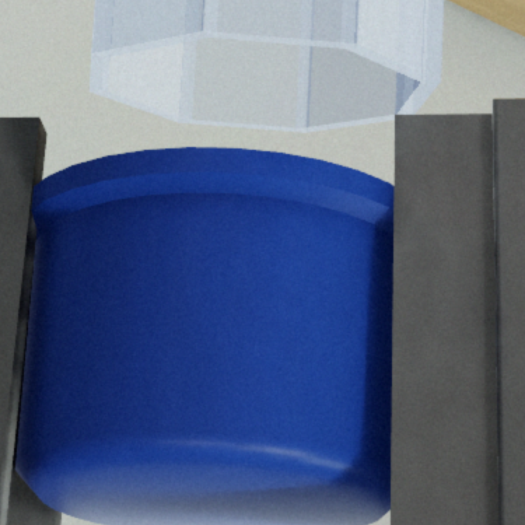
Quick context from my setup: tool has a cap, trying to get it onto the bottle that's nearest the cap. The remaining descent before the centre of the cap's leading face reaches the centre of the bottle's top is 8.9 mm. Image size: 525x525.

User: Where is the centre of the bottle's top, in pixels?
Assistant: (258, 87)
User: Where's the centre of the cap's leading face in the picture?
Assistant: (225, 229)
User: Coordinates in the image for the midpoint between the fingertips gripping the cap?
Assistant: (229, 185)
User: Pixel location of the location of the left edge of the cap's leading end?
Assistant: (20, 219)
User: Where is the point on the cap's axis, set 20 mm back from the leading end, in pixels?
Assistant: (214, 467)
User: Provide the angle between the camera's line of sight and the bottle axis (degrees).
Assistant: 74°
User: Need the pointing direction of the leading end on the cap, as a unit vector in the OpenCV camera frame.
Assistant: [0.04, -0.93, 0.36]
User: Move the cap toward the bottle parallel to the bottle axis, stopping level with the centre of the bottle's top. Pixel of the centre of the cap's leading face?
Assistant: (232, 125)
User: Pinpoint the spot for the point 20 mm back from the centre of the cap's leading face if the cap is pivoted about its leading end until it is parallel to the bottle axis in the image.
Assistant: (210, 473)
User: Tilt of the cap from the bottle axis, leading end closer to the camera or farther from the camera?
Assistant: farther
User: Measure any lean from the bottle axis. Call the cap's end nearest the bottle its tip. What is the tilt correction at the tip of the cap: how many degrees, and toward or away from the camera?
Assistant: 10° toward the camera
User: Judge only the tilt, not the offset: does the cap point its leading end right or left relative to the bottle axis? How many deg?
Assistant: left, 1°
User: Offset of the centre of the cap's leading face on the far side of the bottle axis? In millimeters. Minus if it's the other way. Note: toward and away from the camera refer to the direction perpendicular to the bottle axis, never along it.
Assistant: 11.9
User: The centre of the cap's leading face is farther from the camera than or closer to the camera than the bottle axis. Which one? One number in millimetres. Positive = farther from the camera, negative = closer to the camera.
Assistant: 11.9
